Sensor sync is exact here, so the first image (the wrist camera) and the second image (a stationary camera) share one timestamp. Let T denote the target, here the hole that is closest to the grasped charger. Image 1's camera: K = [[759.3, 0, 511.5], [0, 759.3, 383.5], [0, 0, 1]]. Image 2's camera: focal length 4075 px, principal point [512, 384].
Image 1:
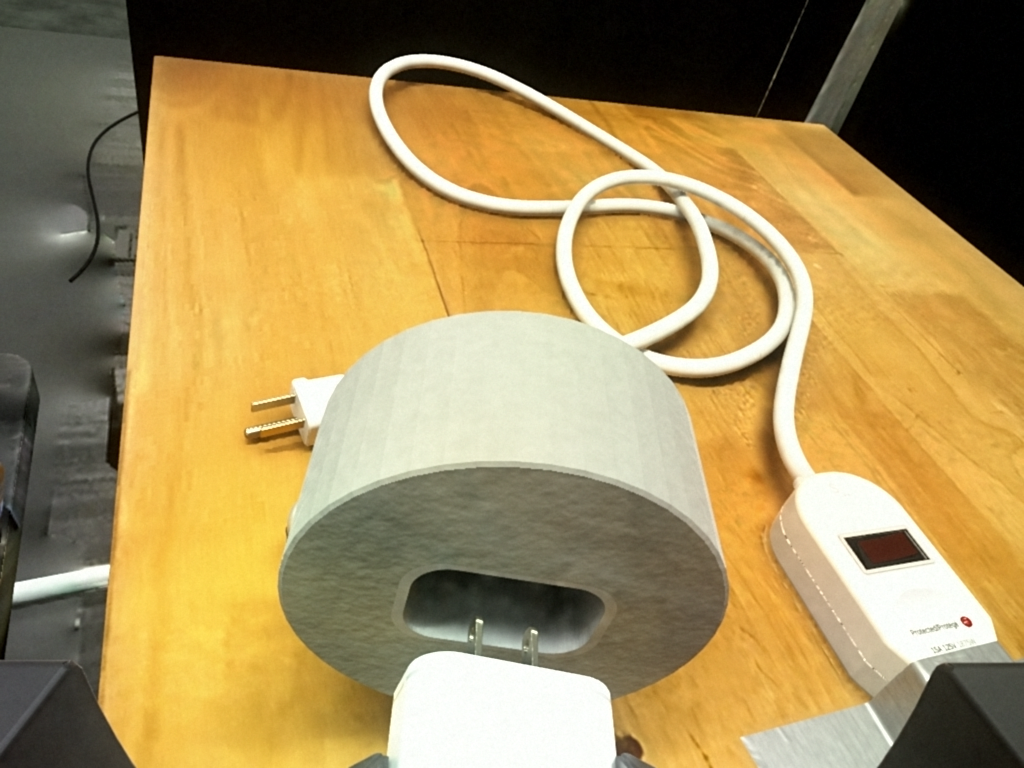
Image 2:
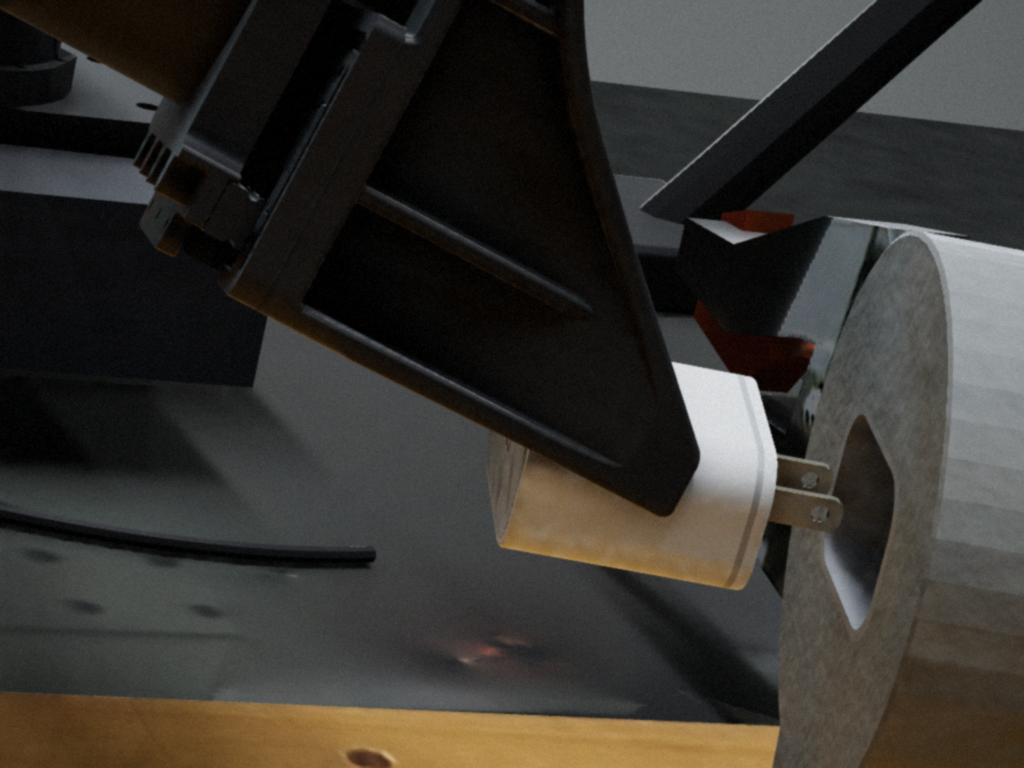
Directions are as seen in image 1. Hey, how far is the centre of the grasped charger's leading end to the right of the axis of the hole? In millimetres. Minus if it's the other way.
0

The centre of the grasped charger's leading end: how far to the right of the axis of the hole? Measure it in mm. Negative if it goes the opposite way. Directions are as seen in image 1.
0

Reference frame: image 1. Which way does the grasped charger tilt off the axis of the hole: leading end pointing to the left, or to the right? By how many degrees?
Left, 1 degree

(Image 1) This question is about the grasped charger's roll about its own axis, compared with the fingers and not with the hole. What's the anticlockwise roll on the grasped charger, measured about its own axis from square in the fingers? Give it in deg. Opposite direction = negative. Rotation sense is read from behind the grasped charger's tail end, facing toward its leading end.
-19

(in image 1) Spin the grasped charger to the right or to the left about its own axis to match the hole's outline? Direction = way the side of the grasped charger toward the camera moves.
Left

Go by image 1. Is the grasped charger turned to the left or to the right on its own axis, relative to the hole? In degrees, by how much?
Right, 6 degrees

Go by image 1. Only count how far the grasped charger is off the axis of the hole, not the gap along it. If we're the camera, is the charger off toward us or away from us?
toward us

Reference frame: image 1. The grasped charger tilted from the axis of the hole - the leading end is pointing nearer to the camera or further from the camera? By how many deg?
0 degrees

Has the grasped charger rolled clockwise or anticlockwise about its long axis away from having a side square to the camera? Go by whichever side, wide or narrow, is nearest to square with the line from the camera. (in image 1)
Clockwise

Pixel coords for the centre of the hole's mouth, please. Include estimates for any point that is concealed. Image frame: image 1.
[503, 614]

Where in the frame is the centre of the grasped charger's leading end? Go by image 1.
[502, 625]

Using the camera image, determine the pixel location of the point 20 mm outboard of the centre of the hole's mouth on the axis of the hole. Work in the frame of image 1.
[501, 699]

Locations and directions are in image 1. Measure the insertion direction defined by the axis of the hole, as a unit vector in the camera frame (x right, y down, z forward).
[0.01, -0.66, 0.75]

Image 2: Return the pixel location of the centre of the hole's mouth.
[858, 520]

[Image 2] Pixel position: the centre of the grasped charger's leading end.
[836, 499]

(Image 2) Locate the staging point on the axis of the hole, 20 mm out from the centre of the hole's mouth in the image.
[746, 500]

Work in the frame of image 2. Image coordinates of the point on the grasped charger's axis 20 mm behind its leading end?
[725, 478]

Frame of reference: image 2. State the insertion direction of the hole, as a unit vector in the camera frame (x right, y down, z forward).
[0.97, 0.18, 0.15]

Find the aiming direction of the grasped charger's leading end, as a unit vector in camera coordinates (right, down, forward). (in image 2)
[0.97, 0.18, 0.16]

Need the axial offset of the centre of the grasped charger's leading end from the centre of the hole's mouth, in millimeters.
4 mm

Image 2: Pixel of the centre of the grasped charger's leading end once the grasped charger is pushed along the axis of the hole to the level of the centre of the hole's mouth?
[861, 503]

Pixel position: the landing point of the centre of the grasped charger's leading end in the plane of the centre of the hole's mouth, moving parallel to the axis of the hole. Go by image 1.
[503, 607]

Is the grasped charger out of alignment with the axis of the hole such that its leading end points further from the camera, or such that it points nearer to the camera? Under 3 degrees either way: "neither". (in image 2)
neither
